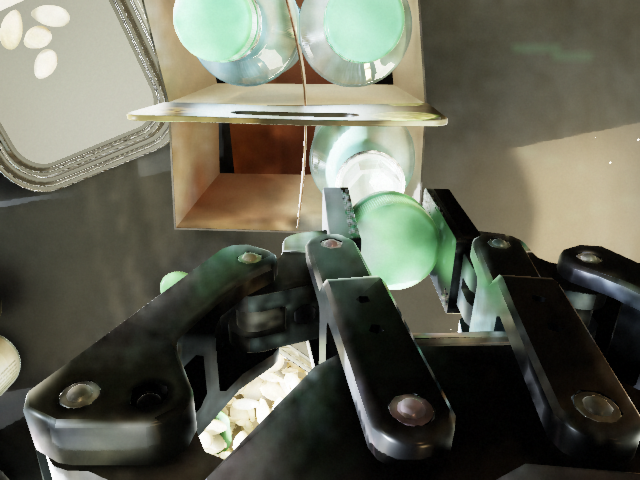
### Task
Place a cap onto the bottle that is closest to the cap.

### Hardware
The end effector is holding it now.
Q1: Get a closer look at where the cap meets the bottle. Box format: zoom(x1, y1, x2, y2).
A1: zoom(300, 140, 460, 300)
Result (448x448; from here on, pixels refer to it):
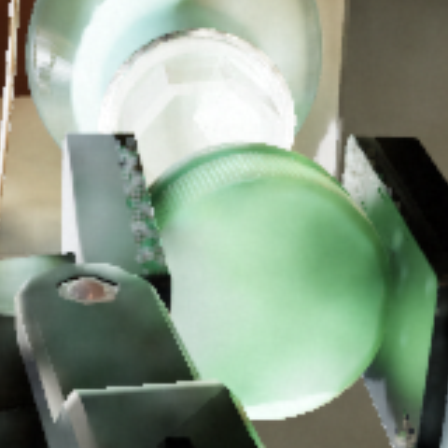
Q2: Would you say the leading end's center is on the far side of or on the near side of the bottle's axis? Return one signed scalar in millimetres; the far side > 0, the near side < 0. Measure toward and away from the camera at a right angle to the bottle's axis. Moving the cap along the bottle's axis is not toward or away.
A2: 3.9
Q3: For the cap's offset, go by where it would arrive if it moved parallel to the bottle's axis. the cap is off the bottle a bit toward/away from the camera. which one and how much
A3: away, 3.9 mm
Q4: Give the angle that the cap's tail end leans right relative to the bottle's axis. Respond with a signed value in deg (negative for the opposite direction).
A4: 5
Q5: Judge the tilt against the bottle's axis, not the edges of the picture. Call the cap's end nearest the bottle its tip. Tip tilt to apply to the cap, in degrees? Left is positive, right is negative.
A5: -5°
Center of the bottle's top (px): (206, 159)
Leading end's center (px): (237, 252)
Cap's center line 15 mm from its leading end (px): (262, 292)
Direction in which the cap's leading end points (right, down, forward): [-0.05, -0.28, 0.96]
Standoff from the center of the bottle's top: 26.5 mm
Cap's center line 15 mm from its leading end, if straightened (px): (252, 299)
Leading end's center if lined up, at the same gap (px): (225, 220)
